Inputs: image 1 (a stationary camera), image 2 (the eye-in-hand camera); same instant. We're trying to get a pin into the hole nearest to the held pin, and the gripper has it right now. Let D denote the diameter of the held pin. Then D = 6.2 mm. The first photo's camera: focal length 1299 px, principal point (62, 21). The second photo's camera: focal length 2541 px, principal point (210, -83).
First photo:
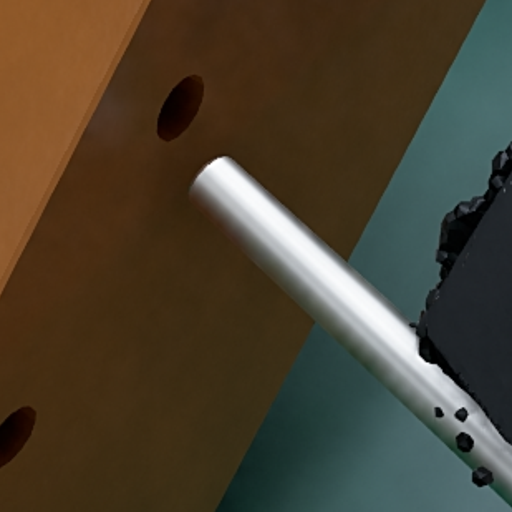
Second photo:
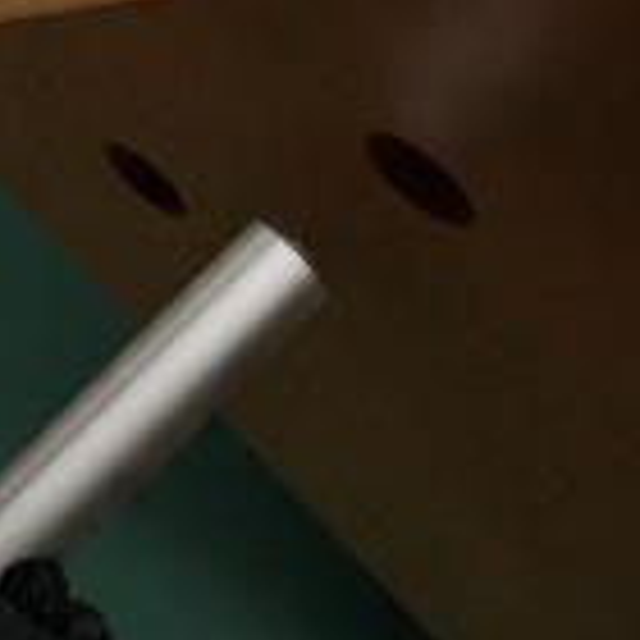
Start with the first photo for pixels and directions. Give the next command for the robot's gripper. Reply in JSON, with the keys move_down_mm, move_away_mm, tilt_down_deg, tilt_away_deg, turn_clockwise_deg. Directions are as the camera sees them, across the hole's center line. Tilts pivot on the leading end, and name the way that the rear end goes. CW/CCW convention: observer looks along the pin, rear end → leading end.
{"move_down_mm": -4.8, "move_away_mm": 0.5, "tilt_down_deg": -11, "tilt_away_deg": 0, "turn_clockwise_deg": 0}
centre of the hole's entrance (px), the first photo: (180, 108)
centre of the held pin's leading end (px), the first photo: (206, 176)
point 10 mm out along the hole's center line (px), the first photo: (256, 151)
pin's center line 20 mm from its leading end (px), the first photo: (349, 308)
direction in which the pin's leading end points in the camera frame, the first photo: [-0.62, -0.57, 0.54]
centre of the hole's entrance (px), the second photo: (419, 179)
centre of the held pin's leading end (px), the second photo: (298, 251)
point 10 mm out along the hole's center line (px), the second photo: (312, 307)
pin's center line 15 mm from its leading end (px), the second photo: (116, 435)
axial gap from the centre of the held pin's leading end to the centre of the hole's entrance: 0.007 m
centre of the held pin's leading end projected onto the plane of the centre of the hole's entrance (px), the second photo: (369, 167)
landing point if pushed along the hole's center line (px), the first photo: (156, 145)
